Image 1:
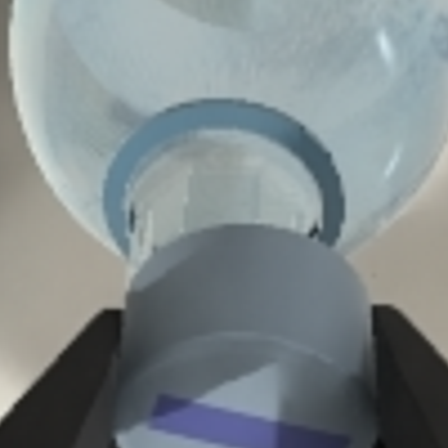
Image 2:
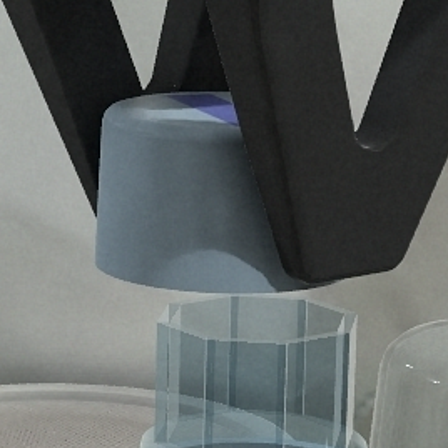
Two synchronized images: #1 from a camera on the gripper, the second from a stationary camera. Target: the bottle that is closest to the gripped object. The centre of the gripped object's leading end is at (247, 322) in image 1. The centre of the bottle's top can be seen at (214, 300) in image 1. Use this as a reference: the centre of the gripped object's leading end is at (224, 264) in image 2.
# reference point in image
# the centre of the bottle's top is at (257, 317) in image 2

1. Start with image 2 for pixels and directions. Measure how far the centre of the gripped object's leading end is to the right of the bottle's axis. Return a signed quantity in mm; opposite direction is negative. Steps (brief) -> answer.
Leading end at (224, 264), bottle at (257, 317)
Gap along the axis ≈ 5.4 mm
Pushed straight on, it lands at (223, 312)
Its miss has a component of 34.9 px to the left
Scale that way ≈ 9.06 px/mm
Offset = 34.9 / 9.06 = 3.9 mm
Answer: -3.9
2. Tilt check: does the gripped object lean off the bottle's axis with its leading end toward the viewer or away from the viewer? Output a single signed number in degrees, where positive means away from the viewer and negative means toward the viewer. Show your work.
Leading end at (224, 264)
10 mm back along its center line: (227, 176)
If it were straight, that would be at (226, 176)
The difference has a component of 0.4 px away from the viewer
At about 1.88 px/mm, that's 0.4 / 1.88 = 0.2 mm
Its tail end leans asin(0.2 / 10) = 1° that way, so its leading end points toward the viewer
Answer: -1
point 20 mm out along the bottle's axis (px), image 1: (204, 423)
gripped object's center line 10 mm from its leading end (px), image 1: (245, 384)
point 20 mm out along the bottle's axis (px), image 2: (263, 140)
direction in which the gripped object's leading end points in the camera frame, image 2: [-0.04, 0.98, 0.18]
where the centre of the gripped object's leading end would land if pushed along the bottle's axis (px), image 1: (249, 291)
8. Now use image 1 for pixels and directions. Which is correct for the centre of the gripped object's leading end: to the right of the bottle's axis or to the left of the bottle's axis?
right
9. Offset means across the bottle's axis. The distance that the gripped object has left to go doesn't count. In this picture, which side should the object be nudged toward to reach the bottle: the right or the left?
It should be nudged toward the left.
